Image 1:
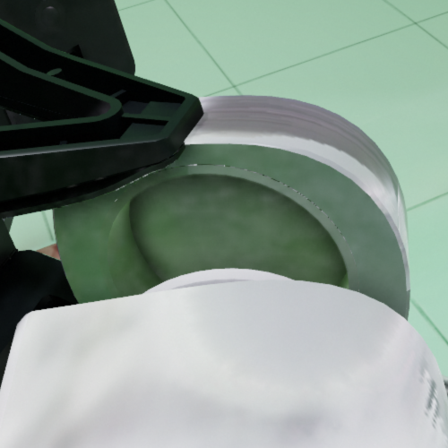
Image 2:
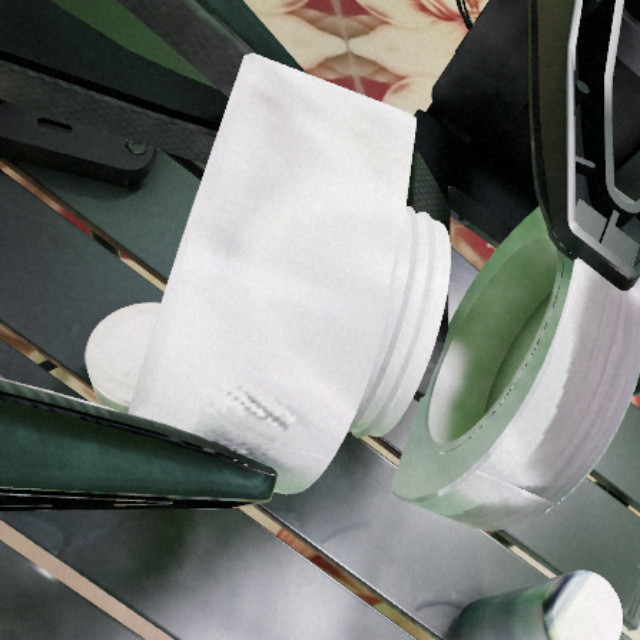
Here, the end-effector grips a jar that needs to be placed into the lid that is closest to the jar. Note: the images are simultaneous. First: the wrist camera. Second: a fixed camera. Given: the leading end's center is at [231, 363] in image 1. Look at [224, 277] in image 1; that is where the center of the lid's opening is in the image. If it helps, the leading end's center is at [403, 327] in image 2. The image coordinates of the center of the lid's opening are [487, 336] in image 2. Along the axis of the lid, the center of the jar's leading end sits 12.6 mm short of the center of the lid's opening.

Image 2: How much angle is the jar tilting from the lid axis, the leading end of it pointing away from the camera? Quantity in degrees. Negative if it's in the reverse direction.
4.6

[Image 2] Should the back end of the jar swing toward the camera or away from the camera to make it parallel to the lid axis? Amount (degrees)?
4.6° away

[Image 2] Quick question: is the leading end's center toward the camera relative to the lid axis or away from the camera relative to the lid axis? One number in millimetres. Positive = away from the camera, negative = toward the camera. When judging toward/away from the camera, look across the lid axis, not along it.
2

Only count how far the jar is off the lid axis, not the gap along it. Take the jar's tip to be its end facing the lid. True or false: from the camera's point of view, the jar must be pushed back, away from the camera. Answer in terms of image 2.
False

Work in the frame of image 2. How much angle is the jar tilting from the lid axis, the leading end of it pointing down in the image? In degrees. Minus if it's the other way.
-11.3

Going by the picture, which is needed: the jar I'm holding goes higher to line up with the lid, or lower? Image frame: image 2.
higher

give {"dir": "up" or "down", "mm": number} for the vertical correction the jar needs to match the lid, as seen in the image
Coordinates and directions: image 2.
{"dir": "up", "mm": 5}
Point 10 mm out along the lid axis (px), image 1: [209, 324]
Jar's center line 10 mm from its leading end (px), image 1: [231, 424]
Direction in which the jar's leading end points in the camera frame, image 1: [0.00, -0.50, 0.86]
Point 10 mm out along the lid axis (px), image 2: [435, 307]
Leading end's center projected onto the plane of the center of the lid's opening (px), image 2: [469, 361]
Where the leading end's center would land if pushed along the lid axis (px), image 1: [247, 300]
